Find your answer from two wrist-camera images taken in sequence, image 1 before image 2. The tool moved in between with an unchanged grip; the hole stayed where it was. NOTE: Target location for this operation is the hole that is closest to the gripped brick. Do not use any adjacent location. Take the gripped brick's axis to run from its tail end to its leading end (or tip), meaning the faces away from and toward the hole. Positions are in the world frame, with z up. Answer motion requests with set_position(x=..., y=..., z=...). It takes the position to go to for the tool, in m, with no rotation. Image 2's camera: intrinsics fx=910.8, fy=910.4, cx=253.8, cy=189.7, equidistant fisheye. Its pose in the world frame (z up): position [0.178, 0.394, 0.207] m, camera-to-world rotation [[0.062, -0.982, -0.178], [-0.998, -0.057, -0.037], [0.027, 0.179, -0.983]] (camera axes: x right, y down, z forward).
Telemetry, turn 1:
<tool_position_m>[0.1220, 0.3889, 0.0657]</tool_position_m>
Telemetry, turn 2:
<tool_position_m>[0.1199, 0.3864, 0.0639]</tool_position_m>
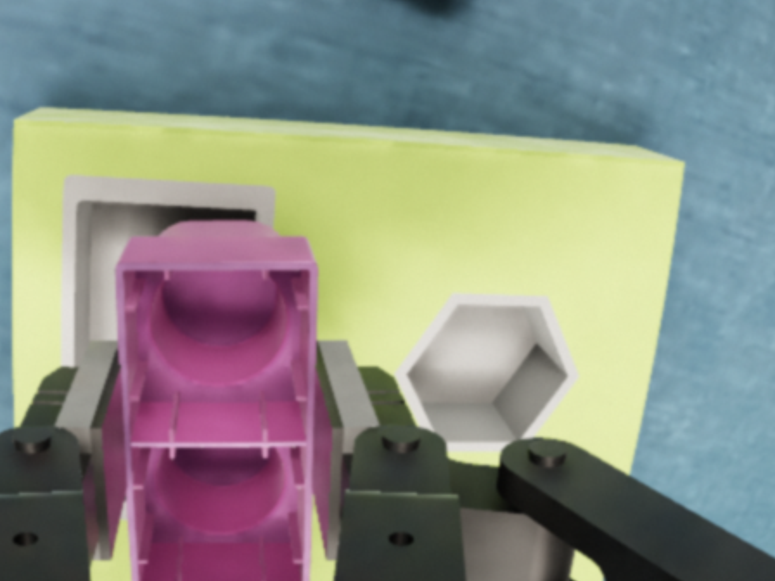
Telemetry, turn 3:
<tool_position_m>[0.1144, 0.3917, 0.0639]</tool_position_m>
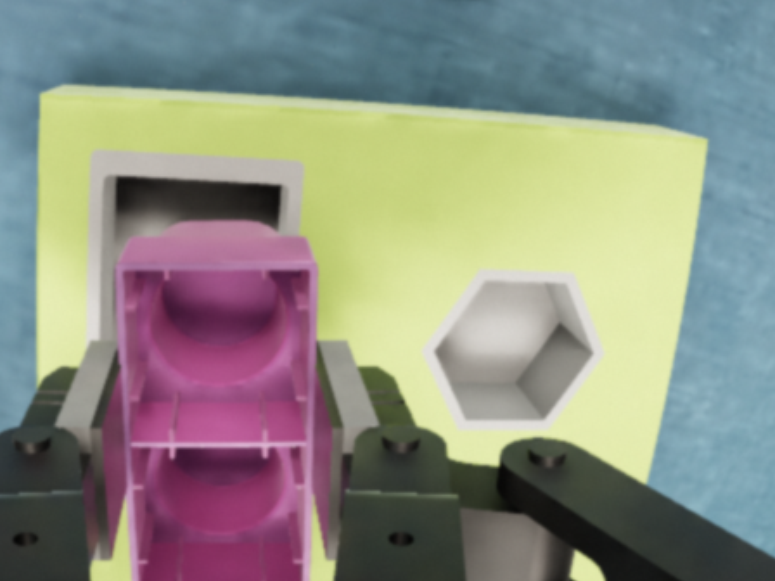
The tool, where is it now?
[0.1144, 0.3917, 0.0639]
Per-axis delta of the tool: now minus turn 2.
[-0.0055, 0.0053, 0.0000]
